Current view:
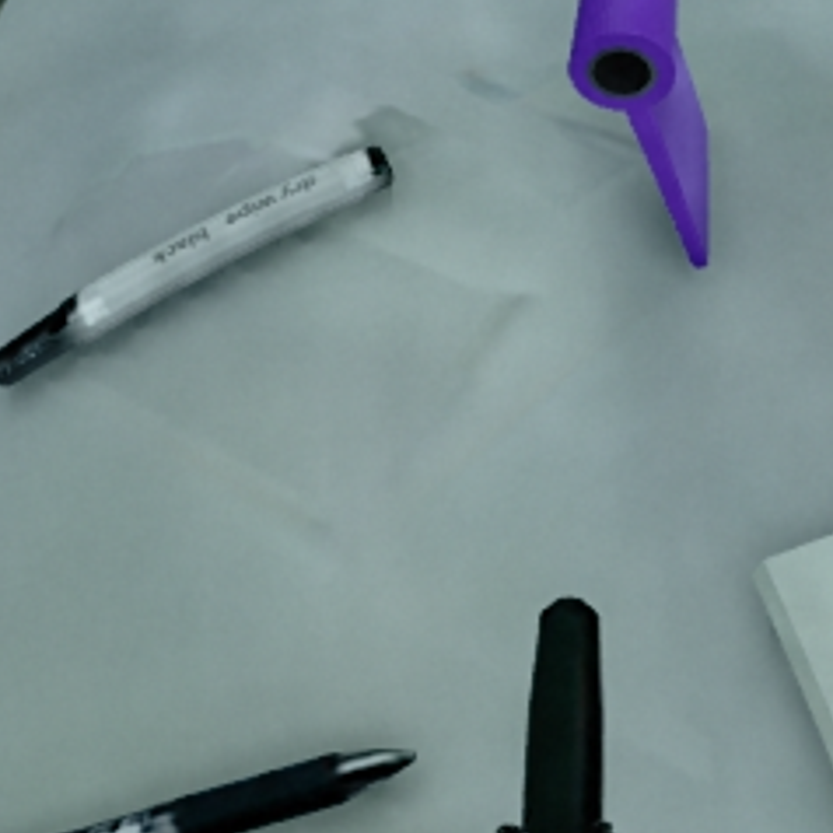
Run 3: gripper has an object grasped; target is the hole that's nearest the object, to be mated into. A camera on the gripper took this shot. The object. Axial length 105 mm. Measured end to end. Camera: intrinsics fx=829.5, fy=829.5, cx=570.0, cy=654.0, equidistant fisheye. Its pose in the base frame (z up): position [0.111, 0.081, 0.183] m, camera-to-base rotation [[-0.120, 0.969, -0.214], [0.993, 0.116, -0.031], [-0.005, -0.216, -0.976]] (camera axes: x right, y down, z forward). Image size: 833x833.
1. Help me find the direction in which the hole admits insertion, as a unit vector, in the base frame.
[-1.00, -0.03, 0.00]
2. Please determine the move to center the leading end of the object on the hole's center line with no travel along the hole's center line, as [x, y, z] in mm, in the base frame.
[0.0, 0.5, 3.2]
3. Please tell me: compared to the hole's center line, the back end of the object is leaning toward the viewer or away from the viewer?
Toward
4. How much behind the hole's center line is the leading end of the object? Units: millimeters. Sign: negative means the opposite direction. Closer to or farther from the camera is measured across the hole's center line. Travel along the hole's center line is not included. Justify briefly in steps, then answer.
Leading end at (569,602), hole at (621,73)
Gap along the axis ≈ 108.3 mm
Pushed straight in, it lands at (618,85)
Its miss has a component of 12.1 px away from the viewer
Scale that way ≈ 3.72 px/mm
Offset = 12.1 / 3.72 = 3.3 mm
Answer: +3.3
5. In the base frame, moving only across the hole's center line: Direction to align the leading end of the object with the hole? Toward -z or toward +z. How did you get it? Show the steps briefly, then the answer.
Move to the right ≈ 0.4 mm, along [-0.03, 1.00, -0.03]
Move away from the viewer ≈ -3.3 mm, along [0.00, -0.03, -1.00]
z: 0.4 × -0.03 + -3.3 × -1.0 = 3.3 mm
Answer: +z
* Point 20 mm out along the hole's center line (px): (616,136)
